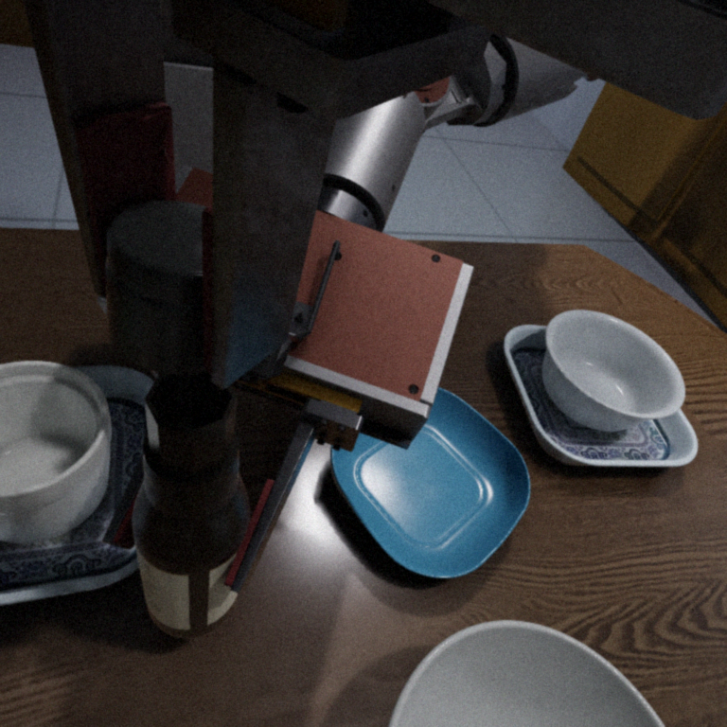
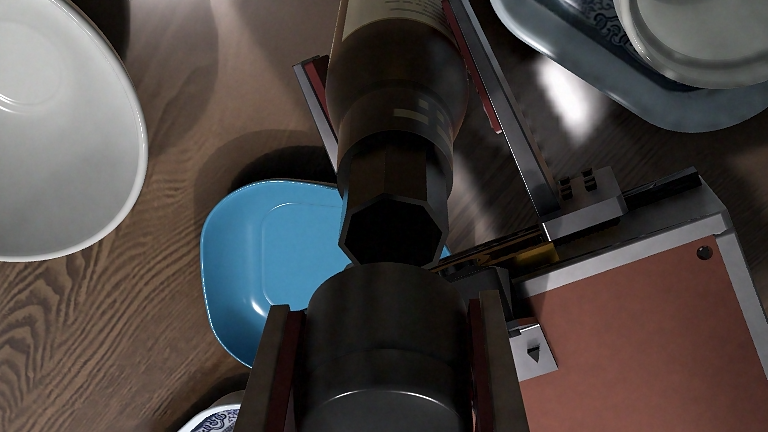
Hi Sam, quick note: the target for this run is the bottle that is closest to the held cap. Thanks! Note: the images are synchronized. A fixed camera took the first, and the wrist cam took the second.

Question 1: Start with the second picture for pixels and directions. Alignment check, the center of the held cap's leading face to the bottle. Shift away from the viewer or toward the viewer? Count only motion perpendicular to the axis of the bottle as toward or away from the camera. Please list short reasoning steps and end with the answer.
The second picture: leading end at (386, 318), bottle at (393, 238)
The first picture: leading end at (177, 329), bottle at (191, 397)
Let g be the gap along the axis, d the offset away from the second picture's camera, and s the offset to the right in the second picture
s ≈ -0.8 mm
In the second picture it looks 15.6 mm out along the axis: 0.61 g + 0.79 d = 15.6
In the first picture it looks -3.1 mm across the axis (right is positive): 0.82 d - 0.57 s = -3.1
Solving: g = 31.2 mm, d = -4.3 mm
So: away
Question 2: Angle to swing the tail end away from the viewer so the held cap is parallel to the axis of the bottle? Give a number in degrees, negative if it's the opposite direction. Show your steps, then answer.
Leading end at (386, 318)
20 mm back along its center line: (385, 405)
If it were straight, that would be at (384, 397)
The difference has a component of 8.1 px away from the viewer
At about 3.84 px/mm, that's 8.1 / 3.84 = 2.1 mm
Its tail end leans asin(2.1 / 20) = 6° that way, so its leading end points toward the viewer
So: -6
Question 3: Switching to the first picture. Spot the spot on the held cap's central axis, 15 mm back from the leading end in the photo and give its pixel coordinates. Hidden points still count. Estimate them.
(181, 279)
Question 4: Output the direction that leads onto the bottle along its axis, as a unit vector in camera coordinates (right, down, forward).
[-0.22, 0.67, 0.71]
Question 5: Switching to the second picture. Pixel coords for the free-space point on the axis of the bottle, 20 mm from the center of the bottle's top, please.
(391, 296)
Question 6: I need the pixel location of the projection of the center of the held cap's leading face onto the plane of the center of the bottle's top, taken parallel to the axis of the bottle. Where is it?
(389, 223)
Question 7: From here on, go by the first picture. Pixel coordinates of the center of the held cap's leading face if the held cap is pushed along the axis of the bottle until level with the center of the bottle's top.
(180, 406)
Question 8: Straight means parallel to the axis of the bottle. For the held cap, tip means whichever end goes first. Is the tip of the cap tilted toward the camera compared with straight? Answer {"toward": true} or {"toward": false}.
{"toward": true}
